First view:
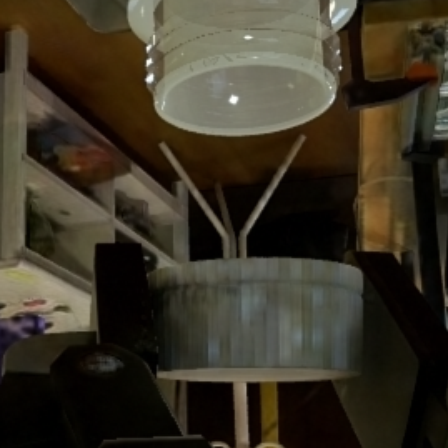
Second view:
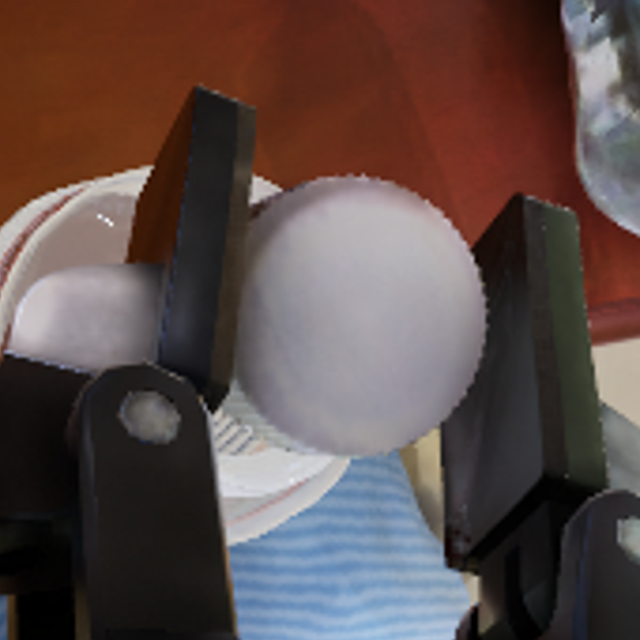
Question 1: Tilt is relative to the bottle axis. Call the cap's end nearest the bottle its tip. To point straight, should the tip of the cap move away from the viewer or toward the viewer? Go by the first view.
away
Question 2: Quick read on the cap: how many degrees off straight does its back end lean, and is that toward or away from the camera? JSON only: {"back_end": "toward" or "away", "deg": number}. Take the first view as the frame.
{"back_end": "away", "deg": 6}
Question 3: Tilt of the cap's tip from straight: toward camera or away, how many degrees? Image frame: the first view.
Toward, 6°
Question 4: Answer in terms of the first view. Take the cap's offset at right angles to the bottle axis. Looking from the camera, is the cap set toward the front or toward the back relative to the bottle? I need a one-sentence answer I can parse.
It is set toward the back.
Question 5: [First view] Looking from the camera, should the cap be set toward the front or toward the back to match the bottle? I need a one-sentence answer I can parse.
It should be set toward the front.
